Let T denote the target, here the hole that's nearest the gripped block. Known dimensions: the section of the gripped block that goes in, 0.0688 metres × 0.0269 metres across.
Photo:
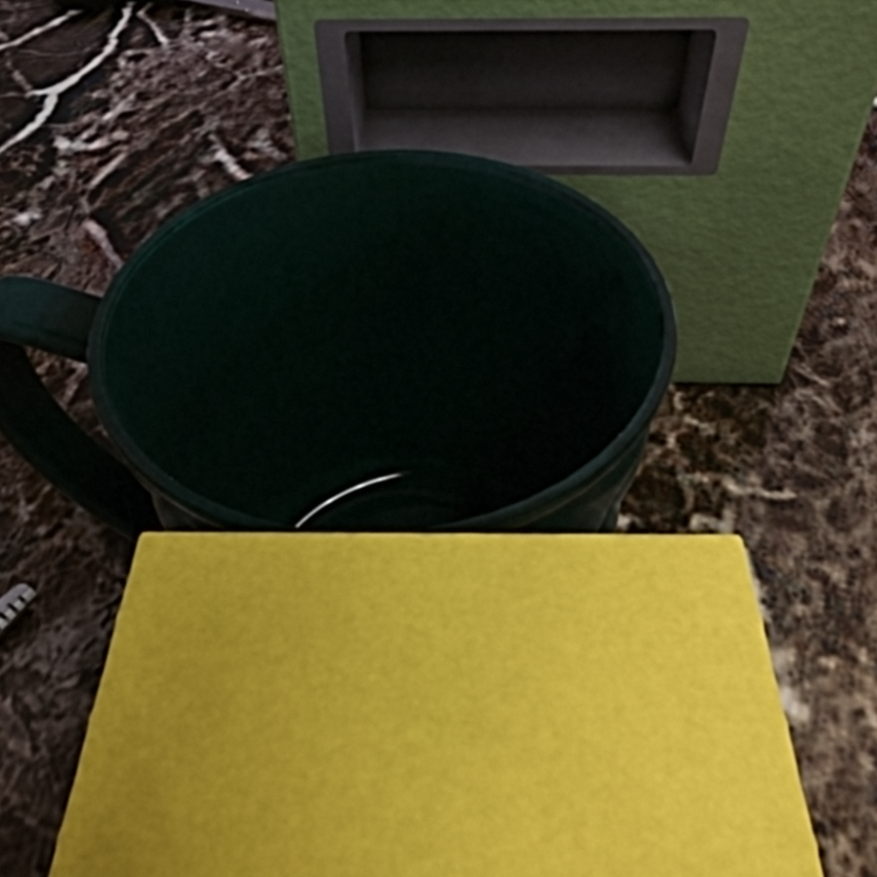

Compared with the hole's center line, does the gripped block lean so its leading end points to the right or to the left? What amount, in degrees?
1.6 degrees left
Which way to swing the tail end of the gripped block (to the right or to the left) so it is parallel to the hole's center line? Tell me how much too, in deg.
1.6 degrees left
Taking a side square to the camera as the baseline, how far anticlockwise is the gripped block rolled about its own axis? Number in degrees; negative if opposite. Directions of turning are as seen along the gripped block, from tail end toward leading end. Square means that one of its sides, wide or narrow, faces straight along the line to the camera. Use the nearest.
0.7
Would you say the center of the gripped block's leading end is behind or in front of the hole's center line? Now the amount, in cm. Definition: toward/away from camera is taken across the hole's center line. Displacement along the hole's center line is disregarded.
0.1 cm in front
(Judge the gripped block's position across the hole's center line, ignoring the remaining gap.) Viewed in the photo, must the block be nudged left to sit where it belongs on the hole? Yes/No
No
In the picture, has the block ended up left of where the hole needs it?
Yes
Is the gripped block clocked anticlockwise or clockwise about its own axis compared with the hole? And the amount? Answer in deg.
0.9 degrees clockwise
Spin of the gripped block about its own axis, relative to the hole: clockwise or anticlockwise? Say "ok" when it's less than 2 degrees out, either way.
ok
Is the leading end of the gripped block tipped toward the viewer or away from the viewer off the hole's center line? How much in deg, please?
0.2 degrees away
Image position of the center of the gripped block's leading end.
[439, 593]
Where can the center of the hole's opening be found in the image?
[525, 101]
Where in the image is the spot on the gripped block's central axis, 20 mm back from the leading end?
[437, 747]
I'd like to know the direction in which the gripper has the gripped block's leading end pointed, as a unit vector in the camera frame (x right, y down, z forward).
[0.01, -0.74, 0.67]
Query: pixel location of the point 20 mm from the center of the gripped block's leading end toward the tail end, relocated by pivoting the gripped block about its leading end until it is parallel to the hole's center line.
[432, 748]
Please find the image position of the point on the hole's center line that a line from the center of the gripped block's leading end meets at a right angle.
[544, 597]
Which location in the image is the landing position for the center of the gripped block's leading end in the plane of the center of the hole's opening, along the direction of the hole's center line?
[462, 100]
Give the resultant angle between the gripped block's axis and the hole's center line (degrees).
1.6
